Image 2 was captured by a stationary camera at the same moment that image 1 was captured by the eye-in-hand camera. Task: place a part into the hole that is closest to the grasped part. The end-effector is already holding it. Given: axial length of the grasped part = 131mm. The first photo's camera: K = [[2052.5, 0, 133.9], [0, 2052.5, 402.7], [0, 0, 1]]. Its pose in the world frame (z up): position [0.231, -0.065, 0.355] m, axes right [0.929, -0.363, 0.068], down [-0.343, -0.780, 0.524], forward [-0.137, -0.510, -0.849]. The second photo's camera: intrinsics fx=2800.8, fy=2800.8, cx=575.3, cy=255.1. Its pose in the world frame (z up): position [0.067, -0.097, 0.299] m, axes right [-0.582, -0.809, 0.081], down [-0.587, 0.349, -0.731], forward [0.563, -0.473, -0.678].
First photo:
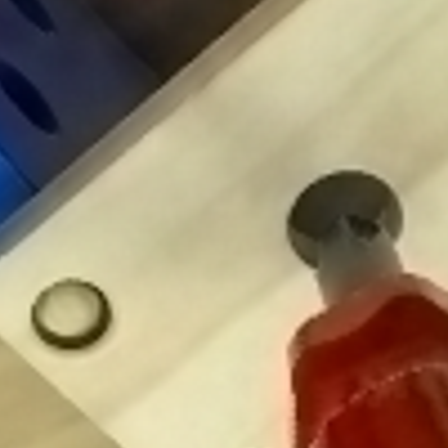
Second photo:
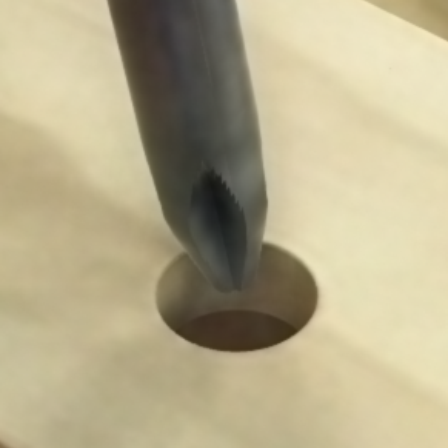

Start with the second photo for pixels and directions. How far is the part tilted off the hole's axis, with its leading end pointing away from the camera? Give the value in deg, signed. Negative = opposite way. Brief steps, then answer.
Leading end at [233, 278]
30 mm back along its center line: [180, 40]
If it were straight, that would be at [232, 19]
The difference has a component of 17.9 px nearer to the camera
At about 7.47 px/mm, that's 17.9 / 7.47 = 2.4 mm
Its back end leans asin(2.4 / 30) = 5° that way, so its leading end points further from the camera
=> 5
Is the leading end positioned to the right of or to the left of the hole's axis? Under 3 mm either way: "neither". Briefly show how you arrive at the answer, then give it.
Leading end at [233, 278], hole at [236, 293]
Gap along the axis ≈ 2.4 mm
Pushed straight in, it lands at [233, 297]
Its miss has a component of 3.3 px to the left
Scale that way ≈ 10.97 px/mm
Offset = 3.3 / 10.97 = 0.3 mm
=> neither
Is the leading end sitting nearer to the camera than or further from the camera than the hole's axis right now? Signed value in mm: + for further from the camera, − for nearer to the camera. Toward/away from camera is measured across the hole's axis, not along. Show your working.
The second photo: leading end at [233, 278], hole at [236, 293]
The first photo: leading end at [344, 229], hole at [345, 223]
Let g be the gap along the axis, d the offset away from the second photo's camera, and s the offset to the right in the second photo
s ≈ -0.3 mm
In the second photo it looks 1.3 mm out along the axis: 0.72 g + 0.69 d = 1.3
In the first photo it looks -0.3 mm across the axis (right is positive): 0.87 d - 0.49 s = -0.3
Solving: g = 2.3 mm, d = -0.5 mm
=> -0.5
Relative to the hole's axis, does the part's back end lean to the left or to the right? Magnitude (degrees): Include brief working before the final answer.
Leading end at [233, 278]
30 mm back along its center line: [180, 40]
If it were straight, that would be at [232, 19]
The difference has a component of 51.9 px to the left
At about 12.07 px/mm, that's 51.9 / 12.07 = 4.3 mm
Its back end leans asin(4.3 / 30) = 8° that way, so its leading end points to the right
=> left, 8°
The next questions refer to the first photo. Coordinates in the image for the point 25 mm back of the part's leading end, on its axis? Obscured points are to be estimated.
[367, 295]
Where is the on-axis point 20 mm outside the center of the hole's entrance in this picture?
[371, 298]
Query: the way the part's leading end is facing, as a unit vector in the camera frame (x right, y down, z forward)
[-0.01, -0.39, 0.92]
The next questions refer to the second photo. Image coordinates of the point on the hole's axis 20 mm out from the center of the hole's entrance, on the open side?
[236, 127]
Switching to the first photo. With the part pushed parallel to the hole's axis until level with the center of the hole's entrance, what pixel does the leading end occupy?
[341, 221]
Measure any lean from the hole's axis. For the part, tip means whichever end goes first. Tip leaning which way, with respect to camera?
Away from the camera.
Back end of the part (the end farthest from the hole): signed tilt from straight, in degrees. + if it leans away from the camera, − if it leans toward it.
-9°
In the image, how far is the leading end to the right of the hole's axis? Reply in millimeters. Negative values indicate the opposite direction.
-0.3
